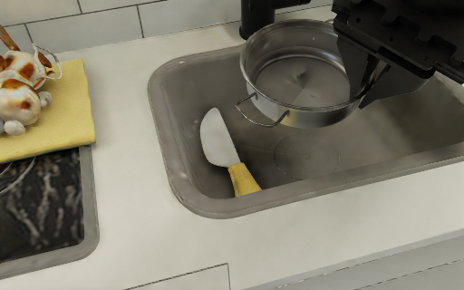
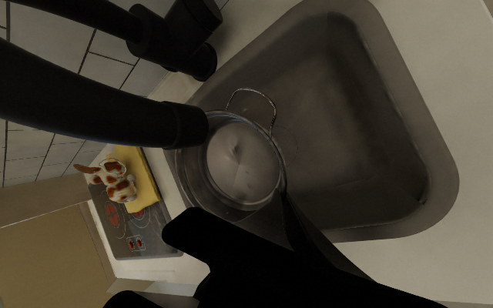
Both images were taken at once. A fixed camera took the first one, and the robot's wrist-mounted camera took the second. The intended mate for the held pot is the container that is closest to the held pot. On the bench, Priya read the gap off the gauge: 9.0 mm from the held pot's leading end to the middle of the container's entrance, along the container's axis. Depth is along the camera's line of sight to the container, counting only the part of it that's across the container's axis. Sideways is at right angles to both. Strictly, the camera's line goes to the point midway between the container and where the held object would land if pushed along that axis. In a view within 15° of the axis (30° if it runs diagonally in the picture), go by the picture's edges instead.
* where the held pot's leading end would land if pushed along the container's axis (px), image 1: (302, 98)
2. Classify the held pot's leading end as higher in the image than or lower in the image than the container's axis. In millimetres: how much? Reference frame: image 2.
lower, 2.3 mm
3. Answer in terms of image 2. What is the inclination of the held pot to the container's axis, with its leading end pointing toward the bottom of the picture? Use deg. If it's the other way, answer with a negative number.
-6
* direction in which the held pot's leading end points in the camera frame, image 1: [0.00, 0.63, 0.78]
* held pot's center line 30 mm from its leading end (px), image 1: (307, 59)
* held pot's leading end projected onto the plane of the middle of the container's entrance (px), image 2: (244, 162)
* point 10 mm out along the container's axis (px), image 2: (243, 160)
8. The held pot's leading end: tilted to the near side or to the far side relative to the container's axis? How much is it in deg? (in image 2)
far side, 1 degree
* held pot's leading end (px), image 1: (302, 89)
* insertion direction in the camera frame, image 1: [0.04, 0.70, 0.71]
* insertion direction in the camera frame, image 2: [0.48, -0.16, 0.86]
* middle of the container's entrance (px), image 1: (308, 95)
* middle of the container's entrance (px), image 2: (248, 158)
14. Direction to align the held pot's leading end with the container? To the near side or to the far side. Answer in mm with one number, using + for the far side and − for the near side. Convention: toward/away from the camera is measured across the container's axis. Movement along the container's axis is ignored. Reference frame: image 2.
-6.4
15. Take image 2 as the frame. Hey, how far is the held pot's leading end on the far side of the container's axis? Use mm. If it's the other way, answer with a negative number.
6.4
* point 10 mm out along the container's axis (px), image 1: (309, 85)
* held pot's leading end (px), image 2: (239, 164)
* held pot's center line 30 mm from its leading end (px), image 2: (221, 176)
